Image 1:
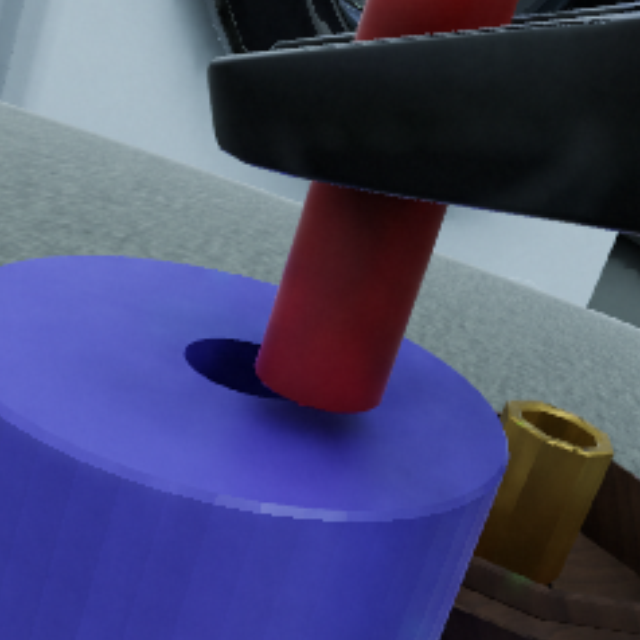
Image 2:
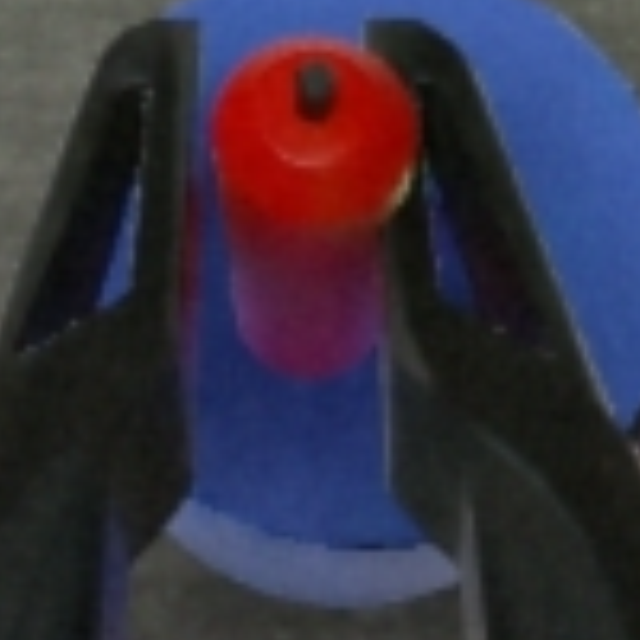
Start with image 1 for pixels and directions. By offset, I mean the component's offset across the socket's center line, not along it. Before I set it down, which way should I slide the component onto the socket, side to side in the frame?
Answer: Left

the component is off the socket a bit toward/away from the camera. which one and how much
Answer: toward, 5.2 mm
